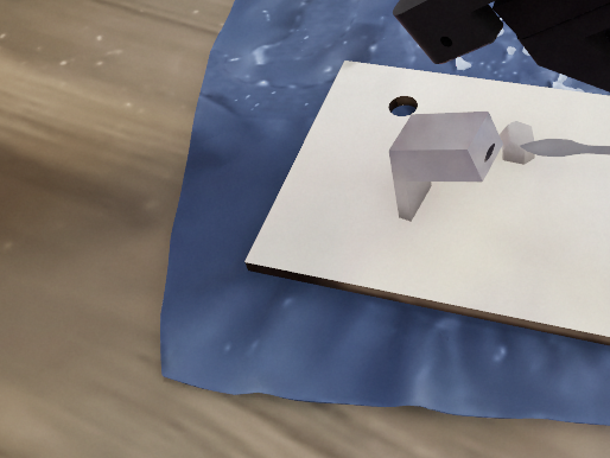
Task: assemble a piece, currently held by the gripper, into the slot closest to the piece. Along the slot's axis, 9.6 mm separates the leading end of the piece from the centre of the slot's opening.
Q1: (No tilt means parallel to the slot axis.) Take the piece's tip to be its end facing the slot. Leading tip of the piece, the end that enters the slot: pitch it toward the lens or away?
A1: Away
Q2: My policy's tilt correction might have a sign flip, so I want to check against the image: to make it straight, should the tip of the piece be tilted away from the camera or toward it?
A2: The tip should be tilted away from the camera.
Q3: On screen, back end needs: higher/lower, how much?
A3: Higher, 4°
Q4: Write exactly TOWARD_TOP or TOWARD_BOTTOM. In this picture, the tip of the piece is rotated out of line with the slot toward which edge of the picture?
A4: TOWARD_TOP
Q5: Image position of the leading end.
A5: (519, 145)
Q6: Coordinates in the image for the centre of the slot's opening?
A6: (489, 152)
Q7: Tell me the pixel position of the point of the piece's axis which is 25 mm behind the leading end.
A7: (602, 150)
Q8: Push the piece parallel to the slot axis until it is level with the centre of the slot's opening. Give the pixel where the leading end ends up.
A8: (491, 146)
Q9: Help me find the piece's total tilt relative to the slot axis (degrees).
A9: 4 deg
